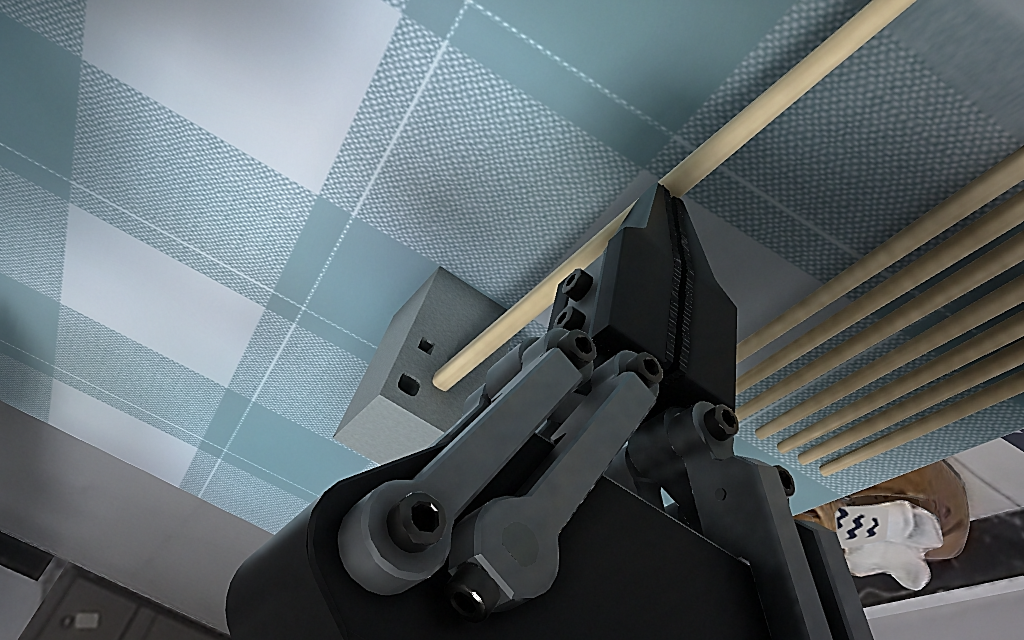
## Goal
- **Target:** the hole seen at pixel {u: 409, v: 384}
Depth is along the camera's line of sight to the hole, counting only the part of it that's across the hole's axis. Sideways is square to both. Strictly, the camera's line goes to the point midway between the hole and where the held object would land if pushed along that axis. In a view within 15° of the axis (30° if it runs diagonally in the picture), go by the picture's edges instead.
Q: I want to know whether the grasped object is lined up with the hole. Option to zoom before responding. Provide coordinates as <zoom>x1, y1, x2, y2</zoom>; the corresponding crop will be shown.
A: <zoom>370, 300, 510, 440</zoom>
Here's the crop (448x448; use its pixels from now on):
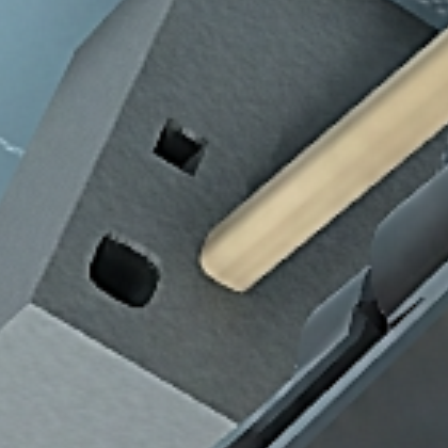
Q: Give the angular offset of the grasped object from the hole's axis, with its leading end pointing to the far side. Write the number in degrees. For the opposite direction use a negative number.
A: -6
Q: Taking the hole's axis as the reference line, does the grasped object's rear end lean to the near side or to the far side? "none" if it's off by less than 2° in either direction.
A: Far side
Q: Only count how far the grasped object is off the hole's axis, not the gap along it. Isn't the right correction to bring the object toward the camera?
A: Yes
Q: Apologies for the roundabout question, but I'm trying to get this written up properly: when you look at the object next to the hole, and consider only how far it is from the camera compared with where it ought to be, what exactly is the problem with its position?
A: It's too far from the camera
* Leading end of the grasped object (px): (225, 262)
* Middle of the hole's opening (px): (126, 269)
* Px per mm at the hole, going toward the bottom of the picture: 10.9
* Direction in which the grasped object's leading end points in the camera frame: [-0.57, 0.48, 0.66]
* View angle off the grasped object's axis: 42°
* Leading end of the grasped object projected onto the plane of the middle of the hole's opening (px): (219, 268)
